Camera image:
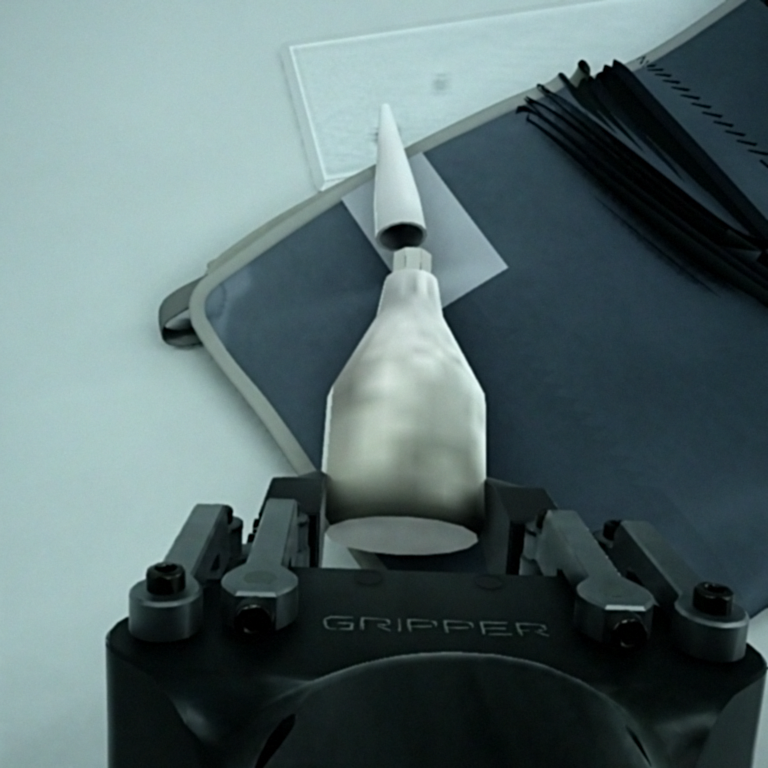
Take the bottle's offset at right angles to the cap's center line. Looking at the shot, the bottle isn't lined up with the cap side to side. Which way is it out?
Right
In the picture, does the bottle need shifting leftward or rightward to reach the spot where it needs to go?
It needs shifting leftward.
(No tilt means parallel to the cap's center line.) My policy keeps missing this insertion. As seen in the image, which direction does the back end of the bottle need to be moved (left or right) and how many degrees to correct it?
Right, 8.2 degrees
